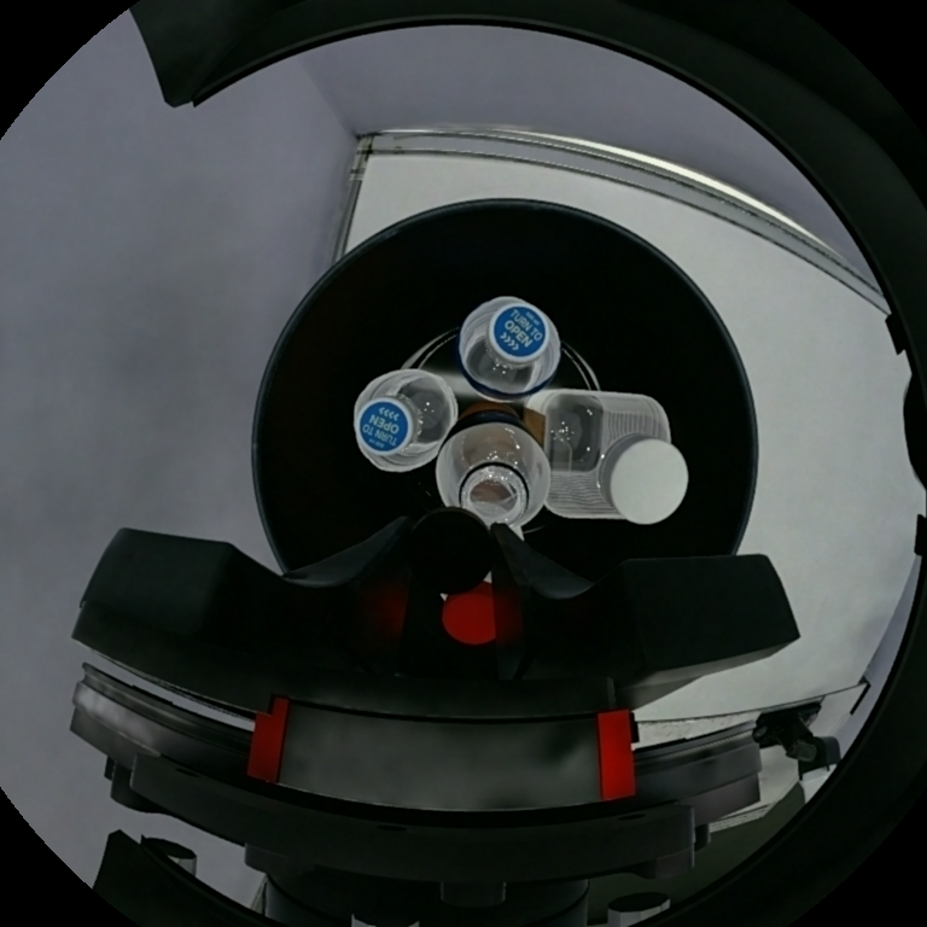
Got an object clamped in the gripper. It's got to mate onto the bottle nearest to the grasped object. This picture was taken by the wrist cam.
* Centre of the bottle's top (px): [493, 504]
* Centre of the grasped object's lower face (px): [451, 546]
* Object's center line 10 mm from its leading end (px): [450, 554]
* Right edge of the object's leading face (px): [492, 551]
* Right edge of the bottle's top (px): [524, 508]
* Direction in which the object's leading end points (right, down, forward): [0.00, -0.04, 1.00]
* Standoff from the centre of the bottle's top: 20.9 mm
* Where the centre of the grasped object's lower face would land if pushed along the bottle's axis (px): [456, 527]

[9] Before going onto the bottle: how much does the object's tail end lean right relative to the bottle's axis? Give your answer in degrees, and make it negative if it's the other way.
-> 3

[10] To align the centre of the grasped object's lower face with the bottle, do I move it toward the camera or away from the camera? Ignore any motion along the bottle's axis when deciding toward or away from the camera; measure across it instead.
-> Toward

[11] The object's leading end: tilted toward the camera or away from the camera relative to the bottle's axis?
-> Away

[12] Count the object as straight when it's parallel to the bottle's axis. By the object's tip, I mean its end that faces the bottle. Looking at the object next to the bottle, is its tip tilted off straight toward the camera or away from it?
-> Its tip is tilted off away from the camera.

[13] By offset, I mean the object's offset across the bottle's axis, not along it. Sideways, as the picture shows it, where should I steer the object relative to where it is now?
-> Further right

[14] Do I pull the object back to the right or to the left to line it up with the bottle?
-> right
